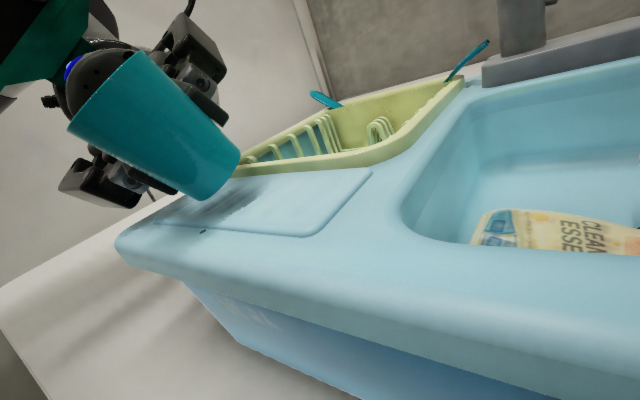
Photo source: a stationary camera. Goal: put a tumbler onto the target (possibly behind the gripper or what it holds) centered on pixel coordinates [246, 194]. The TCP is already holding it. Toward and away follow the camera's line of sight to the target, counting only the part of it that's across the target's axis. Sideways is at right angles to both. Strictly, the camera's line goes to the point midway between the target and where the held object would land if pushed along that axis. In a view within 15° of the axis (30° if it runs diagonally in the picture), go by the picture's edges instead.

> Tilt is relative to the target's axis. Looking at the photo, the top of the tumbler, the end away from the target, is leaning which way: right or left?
left
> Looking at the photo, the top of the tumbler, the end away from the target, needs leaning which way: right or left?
right
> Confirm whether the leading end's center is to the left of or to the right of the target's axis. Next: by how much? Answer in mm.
Left, 7.8 mm
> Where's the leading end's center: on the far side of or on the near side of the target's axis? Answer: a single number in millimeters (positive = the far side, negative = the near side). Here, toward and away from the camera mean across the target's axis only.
-1.3
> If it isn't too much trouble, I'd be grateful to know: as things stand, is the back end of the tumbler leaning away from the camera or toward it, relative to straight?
Toward
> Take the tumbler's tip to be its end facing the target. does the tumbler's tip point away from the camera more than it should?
yes
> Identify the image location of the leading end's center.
(219, 175)
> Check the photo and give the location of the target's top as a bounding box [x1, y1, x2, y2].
[147, 162, 377, 229]
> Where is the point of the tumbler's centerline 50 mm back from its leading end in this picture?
(113, 96)
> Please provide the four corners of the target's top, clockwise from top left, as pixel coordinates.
(147, 219), (218, 178), (377, 162), (309, 229)
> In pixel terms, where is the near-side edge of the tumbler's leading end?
(225, 184)
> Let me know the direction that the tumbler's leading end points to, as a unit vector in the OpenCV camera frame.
[0.62, 0.56, 0.55]
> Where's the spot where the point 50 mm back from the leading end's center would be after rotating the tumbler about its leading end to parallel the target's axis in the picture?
(165, 65)
